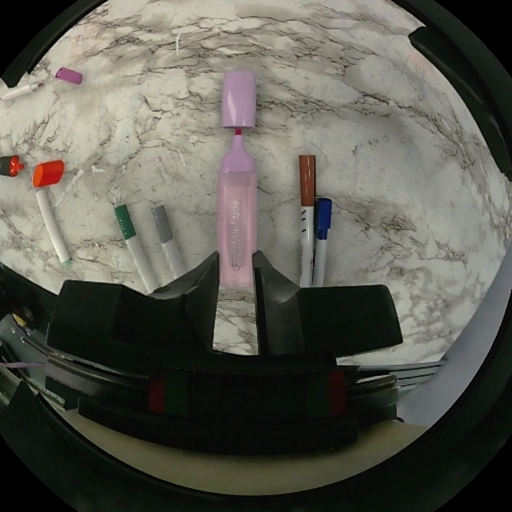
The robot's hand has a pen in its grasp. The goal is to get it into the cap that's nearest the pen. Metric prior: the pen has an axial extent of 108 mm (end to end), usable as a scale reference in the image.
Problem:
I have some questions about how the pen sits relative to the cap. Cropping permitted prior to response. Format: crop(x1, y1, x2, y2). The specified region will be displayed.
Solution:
crop(190, 80, 290, 180)
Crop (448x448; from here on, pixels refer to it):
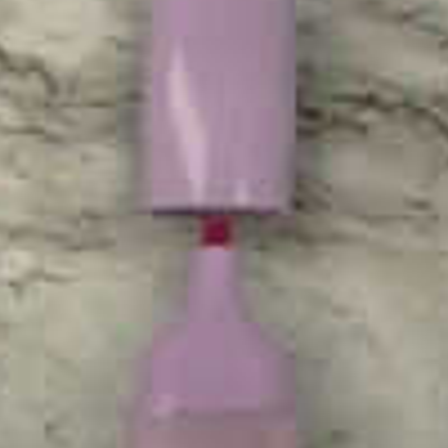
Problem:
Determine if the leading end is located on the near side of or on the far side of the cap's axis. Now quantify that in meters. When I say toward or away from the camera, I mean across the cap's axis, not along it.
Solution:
Unclear from this view: probably between 0.0350 m to the near side and 0.0090 m to the near side. I'd look again from closer, or from another side.
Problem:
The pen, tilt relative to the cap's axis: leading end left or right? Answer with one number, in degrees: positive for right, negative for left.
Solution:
0
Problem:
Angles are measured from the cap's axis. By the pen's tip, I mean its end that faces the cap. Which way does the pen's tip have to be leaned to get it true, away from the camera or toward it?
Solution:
Toward
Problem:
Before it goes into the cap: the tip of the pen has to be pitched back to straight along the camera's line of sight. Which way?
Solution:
Toward the lens
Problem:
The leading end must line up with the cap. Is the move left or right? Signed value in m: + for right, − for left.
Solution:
-0.0001
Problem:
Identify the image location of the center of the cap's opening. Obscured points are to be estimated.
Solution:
(216,212)
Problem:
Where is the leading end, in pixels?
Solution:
(217,217)
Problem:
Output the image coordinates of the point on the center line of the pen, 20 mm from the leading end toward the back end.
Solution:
(214,344)
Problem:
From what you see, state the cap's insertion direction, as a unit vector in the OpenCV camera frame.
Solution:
[0.03, -0.89, -0.46]
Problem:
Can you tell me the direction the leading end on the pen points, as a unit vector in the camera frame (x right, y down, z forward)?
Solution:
[0.02, -0.97, -0.26]
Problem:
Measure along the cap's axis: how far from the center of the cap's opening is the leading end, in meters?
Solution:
0.0025 m
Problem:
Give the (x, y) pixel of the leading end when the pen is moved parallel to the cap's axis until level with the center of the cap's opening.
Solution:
(217,201)
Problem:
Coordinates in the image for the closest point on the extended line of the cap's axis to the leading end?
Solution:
(216,227)
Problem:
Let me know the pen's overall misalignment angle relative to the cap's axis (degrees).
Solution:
13°
